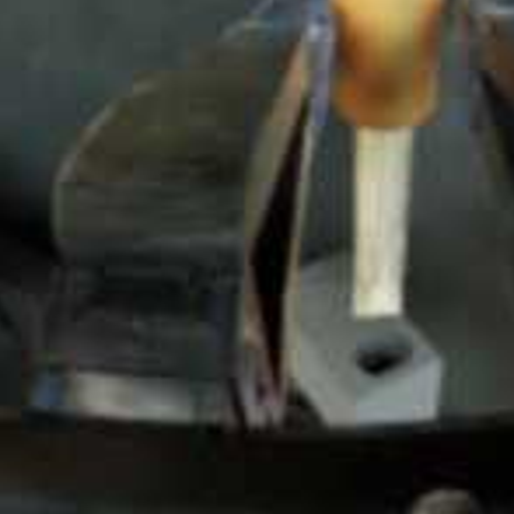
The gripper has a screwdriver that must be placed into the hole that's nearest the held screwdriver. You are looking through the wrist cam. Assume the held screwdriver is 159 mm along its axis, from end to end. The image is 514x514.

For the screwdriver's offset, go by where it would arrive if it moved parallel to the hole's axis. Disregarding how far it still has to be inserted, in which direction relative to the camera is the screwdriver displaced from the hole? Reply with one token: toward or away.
away
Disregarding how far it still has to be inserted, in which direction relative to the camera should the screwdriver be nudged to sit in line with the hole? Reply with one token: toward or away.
toward
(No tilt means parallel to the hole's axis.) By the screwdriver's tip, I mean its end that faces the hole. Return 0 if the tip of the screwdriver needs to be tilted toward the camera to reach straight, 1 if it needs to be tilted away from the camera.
0
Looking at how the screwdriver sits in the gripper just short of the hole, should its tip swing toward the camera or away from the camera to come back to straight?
Its tip should swing 5° toward the camera.
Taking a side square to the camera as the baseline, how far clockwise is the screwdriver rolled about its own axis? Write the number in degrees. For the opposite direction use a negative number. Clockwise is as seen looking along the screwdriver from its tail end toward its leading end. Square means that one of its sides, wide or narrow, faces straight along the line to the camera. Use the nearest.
-7
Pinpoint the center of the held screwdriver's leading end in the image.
x=377, y=311
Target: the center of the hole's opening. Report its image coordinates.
x=382, y=353
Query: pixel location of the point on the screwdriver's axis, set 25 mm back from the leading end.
x=379, y=255
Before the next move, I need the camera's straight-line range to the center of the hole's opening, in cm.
22.3 cm
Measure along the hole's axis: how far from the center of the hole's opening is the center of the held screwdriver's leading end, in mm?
11 mm
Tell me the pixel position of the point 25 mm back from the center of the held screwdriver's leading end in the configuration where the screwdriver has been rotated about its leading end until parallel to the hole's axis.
x=378, y=248
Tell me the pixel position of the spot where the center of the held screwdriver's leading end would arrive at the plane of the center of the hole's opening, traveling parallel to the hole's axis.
x=377, y=334
